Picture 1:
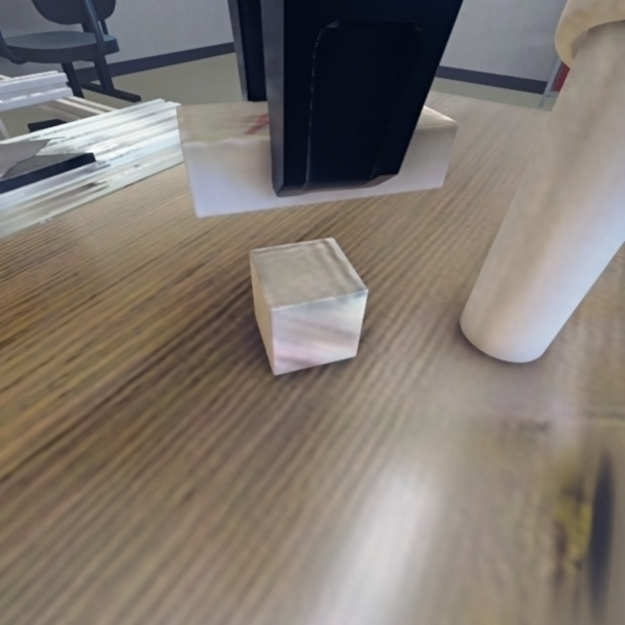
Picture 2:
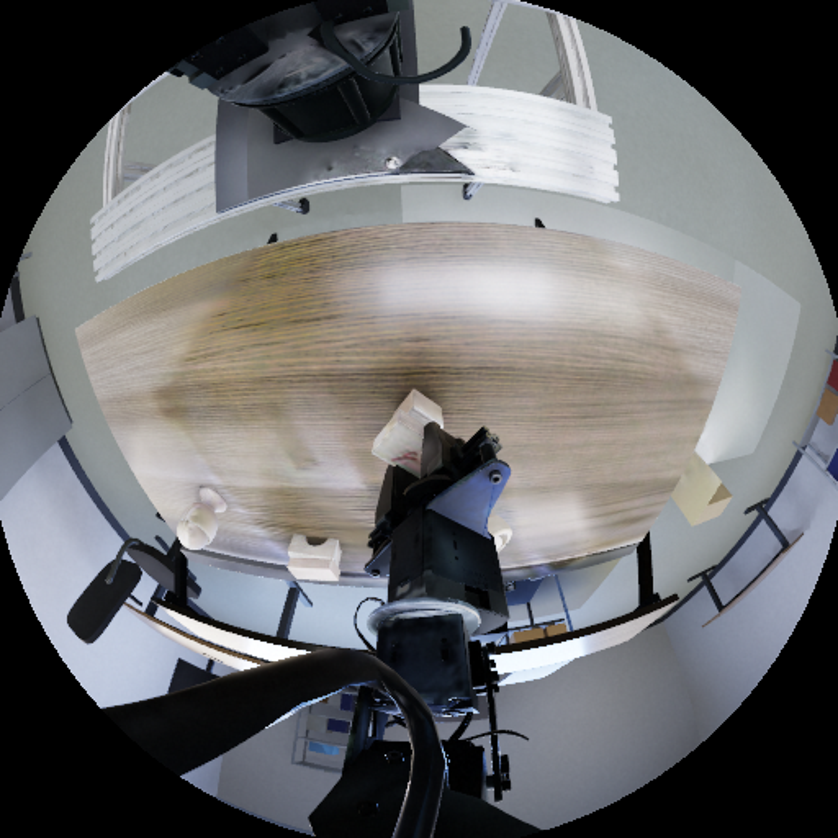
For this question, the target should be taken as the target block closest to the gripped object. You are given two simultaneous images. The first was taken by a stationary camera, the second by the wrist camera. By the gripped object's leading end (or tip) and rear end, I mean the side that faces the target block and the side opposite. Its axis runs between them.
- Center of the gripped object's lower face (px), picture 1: (311, 178)
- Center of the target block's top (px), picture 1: (305, 268)
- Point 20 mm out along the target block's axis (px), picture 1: (306, 205)
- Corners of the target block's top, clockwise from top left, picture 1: (247, 248), (334, 235), (370, 290), (268, 310)
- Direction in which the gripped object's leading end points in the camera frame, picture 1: [-0.02, 0.74, 0.68]
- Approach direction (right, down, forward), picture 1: [-0.03, 0.72, 0.70]
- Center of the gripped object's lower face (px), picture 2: (423, 448)
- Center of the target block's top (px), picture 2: (417, 430)
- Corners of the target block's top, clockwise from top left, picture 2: (412, 405), (444, 426), (420, 451), (389, 433)
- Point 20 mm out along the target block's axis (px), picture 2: (416, 446)
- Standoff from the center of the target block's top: 25.1 mm
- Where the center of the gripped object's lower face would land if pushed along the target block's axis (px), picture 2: (423, 427)
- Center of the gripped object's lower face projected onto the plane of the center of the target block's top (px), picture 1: (309, 258)
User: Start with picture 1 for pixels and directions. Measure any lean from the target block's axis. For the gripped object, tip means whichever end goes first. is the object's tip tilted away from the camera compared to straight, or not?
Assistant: no
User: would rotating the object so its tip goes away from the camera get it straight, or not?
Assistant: yes
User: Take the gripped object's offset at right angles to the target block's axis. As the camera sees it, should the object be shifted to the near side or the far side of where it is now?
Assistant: the near side
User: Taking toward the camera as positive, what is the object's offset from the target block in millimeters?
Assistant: -5.1 mm
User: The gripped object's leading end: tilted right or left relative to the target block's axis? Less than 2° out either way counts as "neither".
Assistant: neither
